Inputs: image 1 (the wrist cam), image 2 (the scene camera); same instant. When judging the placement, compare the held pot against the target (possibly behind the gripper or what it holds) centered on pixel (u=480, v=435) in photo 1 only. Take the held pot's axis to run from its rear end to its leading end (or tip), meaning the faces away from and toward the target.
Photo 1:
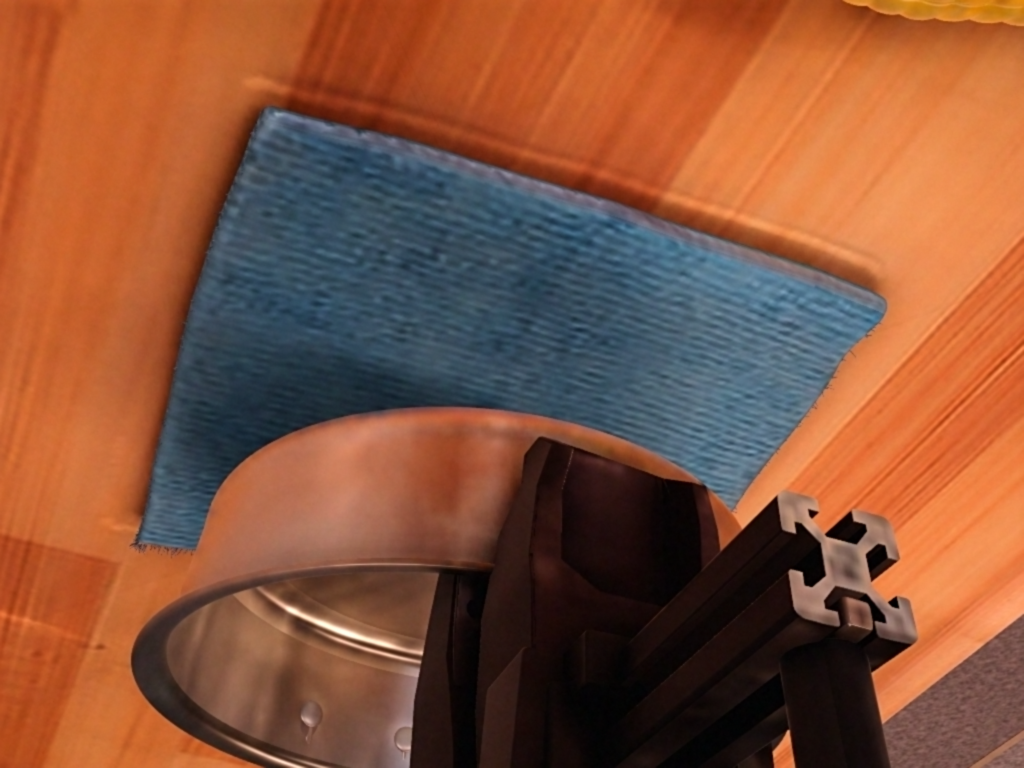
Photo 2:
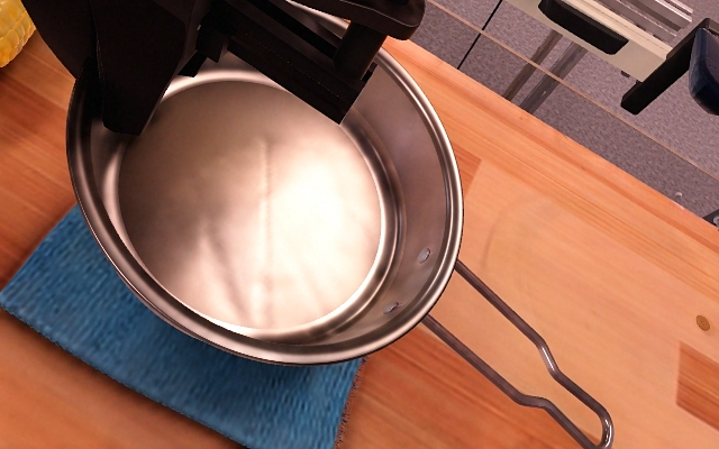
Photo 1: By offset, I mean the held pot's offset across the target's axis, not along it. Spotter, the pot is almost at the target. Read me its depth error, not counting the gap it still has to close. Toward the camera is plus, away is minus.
-1.1 mm
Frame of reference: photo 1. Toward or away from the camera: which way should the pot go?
Toward the camera
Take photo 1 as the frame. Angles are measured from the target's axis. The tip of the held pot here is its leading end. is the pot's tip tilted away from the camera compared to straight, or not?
no
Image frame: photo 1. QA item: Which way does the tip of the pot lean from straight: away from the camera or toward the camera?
The tip leans 11° toward the camera.
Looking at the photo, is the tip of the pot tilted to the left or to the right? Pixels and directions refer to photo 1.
To the right.
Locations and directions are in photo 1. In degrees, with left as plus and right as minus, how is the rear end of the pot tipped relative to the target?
+6°
